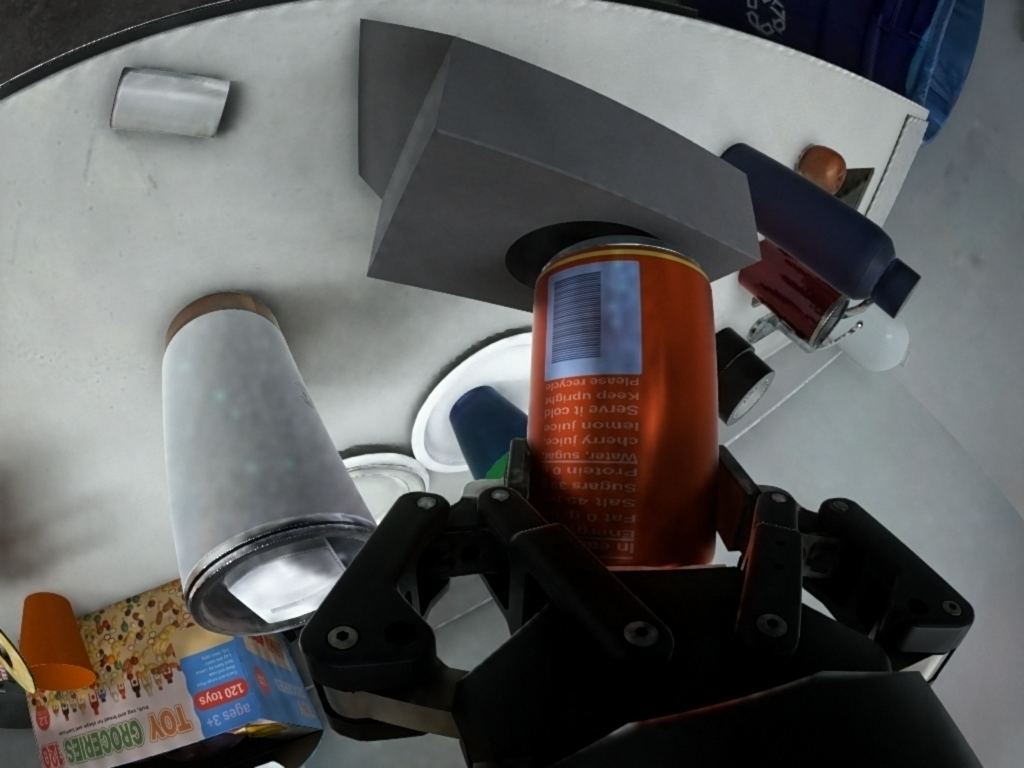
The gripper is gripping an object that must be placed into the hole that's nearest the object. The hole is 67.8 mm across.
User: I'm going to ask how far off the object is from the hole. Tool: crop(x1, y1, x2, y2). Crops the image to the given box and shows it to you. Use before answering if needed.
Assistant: crop(390, 30, 1020, 660)
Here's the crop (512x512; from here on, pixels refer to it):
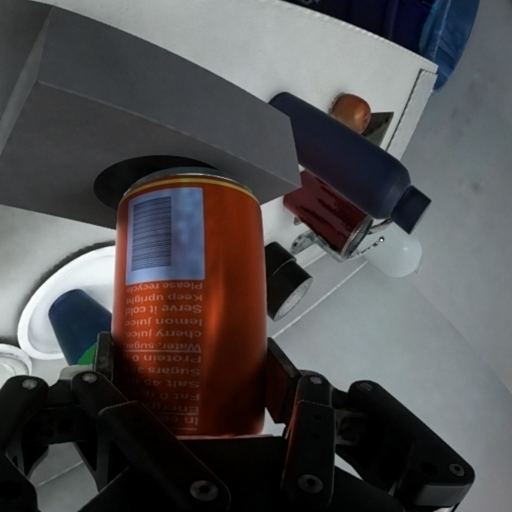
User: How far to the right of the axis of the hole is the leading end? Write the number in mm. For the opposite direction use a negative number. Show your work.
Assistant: Leading end at (188, 193), hole at (162, 191)
Gap along the axis ≈ 4.9 mm
Pushed straight in, it lands at (188, 184)
Its miss has a component of 26.7 px to the right
Scale that way ≈ 2.08 px/mm
Offset = 26.7 / 2.08 = 12.8 mm
Answer: 12.8
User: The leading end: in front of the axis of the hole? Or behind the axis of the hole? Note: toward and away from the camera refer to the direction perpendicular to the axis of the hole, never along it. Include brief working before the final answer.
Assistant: Leading end at (188, 193), hole at (162, 191)
Gap along the axis ≈ 4.9 mm
Pushed straight in, it lands at (188, 184)
Its miss has a component of 7.4 px toward the viewer
Scale that way ≈ 0.96 px/mm
Offset = 7.4 / 0.96 = 7.7 mm
Answer: in front
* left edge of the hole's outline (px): (94, 192)
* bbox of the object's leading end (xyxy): [130, 164, 247, 216]
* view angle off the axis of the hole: 63°
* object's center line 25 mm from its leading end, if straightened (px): (189, 244)
